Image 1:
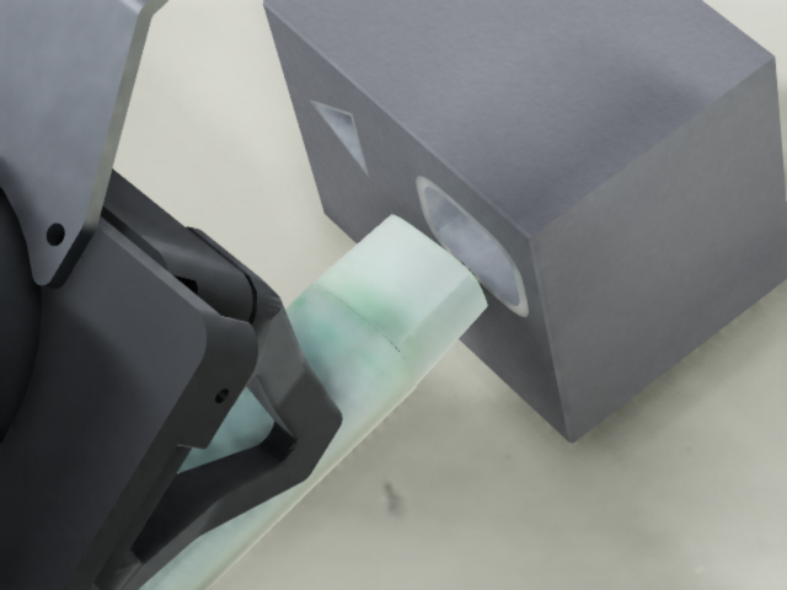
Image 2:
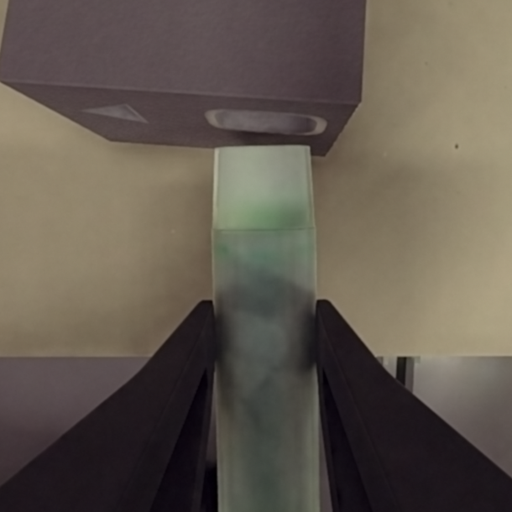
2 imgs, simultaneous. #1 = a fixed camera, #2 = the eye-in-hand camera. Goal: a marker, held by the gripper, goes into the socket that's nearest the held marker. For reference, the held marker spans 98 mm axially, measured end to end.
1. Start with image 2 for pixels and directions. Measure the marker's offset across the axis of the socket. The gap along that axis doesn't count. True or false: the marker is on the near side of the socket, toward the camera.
True

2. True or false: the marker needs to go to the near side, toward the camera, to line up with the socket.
False

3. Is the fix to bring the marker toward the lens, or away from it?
Away from the lens, 2.2 mm.

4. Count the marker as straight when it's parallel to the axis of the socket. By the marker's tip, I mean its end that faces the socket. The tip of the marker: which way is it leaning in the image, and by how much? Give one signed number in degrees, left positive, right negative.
6°

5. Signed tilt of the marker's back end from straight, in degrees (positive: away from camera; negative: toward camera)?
+6°
